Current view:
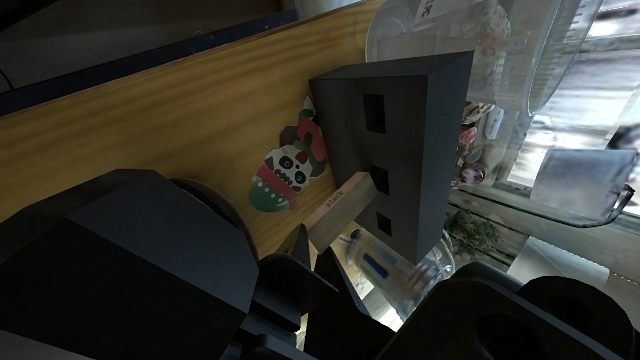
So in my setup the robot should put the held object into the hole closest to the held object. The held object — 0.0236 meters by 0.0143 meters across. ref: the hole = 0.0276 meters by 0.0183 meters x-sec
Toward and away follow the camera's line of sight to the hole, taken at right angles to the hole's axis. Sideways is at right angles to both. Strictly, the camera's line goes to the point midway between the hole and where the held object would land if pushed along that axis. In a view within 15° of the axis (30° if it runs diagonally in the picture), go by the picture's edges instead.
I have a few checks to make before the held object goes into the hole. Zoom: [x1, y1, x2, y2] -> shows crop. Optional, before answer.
[290, 120, 430, 260]
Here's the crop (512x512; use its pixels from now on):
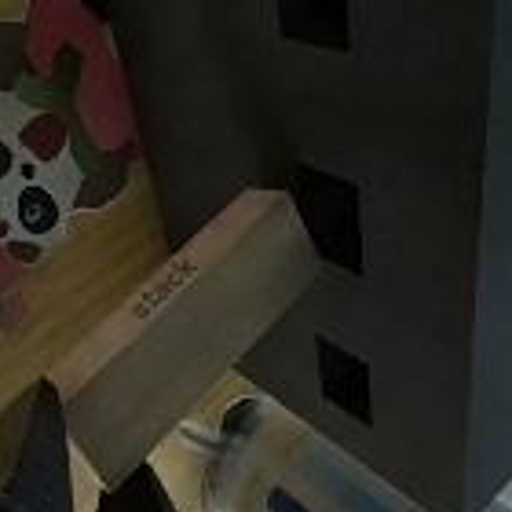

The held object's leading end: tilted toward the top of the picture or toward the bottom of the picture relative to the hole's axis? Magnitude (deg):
7° up

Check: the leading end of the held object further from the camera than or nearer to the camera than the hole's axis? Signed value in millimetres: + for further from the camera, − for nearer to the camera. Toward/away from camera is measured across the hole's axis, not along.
6.8

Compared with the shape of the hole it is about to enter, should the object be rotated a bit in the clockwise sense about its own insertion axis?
Yes

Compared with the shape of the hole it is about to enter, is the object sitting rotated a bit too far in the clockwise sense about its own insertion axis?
No

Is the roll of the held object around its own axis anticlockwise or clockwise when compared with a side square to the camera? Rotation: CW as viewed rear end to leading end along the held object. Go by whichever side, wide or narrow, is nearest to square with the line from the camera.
clockwise

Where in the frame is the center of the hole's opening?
(329, 219)

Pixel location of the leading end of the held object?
(285, 227)

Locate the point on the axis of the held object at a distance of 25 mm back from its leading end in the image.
(220, 292)

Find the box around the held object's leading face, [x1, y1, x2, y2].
[245, 187, 325, 268]

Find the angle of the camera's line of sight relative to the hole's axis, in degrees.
55

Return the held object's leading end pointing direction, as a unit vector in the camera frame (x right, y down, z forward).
[0.70, -0.59, 0.40]

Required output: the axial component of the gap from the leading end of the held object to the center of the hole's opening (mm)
6.9

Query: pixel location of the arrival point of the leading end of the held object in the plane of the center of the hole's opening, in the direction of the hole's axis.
(304, 214)

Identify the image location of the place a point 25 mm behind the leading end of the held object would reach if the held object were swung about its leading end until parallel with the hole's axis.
(211, 282)
